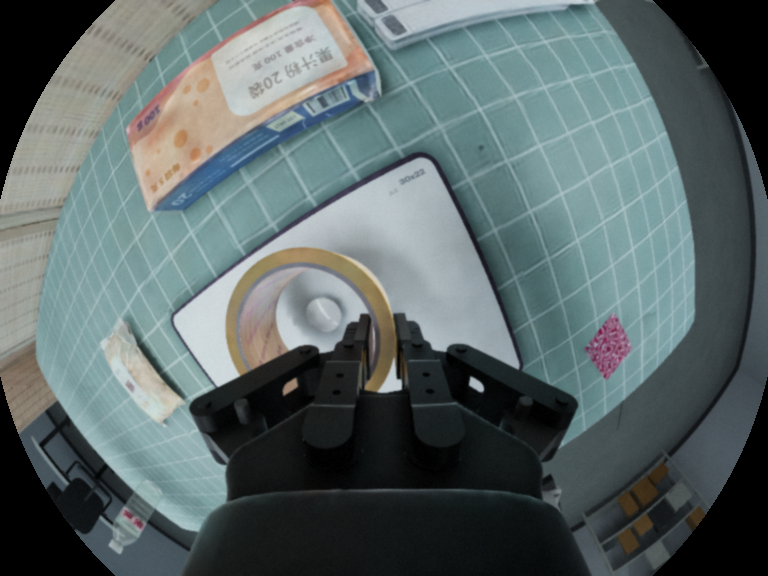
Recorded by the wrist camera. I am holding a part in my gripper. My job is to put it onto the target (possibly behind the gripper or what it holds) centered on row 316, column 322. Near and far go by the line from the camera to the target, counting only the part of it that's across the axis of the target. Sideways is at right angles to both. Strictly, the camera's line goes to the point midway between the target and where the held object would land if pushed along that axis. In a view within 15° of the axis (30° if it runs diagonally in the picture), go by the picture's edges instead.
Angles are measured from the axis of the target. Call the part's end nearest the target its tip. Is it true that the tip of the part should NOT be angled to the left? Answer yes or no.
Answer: no
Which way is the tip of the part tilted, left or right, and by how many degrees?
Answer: Right, 5 degrees
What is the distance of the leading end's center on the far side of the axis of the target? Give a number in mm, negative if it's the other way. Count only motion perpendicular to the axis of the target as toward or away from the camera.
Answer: -8
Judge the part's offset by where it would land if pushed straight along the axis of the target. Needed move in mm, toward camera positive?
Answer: -8 mm
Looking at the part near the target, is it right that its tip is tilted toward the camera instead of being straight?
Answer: No
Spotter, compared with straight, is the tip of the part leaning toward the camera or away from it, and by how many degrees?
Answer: Away from the camera, 10°
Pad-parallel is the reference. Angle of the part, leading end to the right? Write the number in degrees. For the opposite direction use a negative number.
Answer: 0
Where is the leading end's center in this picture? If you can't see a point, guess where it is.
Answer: (324, 319)
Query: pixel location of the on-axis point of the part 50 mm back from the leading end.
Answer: (305, 337)
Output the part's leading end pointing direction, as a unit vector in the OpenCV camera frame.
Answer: [-0.01, -0.08, 1.00]
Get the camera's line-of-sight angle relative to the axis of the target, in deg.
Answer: 26 degrees
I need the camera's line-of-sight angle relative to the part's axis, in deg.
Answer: 16 degrees
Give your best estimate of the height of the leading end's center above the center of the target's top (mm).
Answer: 18 mm
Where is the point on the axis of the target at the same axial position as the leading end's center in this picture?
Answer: (317, 326)
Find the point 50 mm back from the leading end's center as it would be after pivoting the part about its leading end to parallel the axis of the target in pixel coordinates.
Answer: (306, 354)
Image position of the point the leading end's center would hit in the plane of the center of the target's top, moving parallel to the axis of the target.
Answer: (329, 310)
